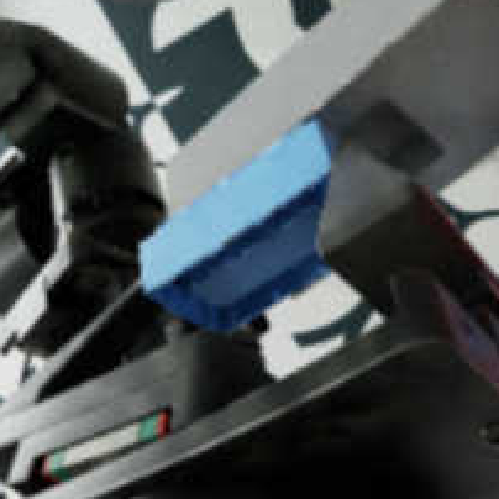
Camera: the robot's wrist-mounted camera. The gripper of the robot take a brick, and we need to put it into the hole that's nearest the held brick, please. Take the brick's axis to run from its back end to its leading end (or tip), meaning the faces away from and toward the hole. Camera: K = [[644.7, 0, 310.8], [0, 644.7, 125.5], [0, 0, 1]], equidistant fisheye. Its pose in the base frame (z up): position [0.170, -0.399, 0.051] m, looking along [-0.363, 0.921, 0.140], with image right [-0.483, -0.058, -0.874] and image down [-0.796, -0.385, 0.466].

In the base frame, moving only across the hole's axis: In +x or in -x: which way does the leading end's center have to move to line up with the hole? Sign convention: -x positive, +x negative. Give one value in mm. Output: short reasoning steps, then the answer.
Move right ≈ 24.0 mm, along [-0.28, 0.09, -0.96]
Move away from the camera ≈ 11.9 mm, along [-0.91, 0.29, 0.29]
x: 24.0 × -0.28 + 11.9 × -0.91 = -17.5 mm
Answer: +17.5
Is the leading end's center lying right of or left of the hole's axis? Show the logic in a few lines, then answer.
Leading end at (254, 200), hole at (335, 190)
Gap along the axis ≈ 6.9 mm
Pushed straight in, it lands at (251, 184)
Its miss has a component of 79.4 px left
Scale that way ≈ 3.31 px/mm
Offset = 79.4 / 3.31 = 24.0 mm
Answer: Left
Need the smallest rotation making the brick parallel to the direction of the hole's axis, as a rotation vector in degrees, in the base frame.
[0, 0, 1]
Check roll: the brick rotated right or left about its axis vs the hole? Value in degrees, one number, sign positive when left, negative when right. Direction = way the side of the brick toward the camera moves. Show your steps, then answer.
Across its leading end, its midline runs from (181, 250) to (336, 143)
Matched to the hole, that would run from (189, 254) to (329, 137)
So it's rolled about 6° right
Answer: -6
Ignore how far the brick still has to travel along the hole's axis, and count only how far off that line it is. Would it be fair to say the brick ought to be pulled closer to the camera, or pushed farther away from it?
pushed
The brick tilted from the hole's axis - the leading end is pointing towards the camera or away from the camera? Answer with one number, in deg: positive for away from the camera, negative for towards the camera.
-1
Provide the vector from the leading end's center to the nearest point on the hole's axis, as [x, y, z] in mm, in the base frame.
[-17.5, 5.5, -19.5]
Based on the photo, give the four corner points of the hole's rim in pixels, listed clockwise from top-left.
(223, 227), (383, 94), (447, 151), (296, 267)
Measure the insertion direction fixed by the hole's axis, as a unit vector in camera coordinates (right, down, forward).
[-0.20, -0.61, 0.77]
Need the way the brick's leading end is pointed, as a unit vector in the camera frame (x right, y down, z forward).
[-0.21, -0.61, 0.76]
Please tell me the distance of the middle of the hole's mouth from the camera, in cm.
20.0 cm
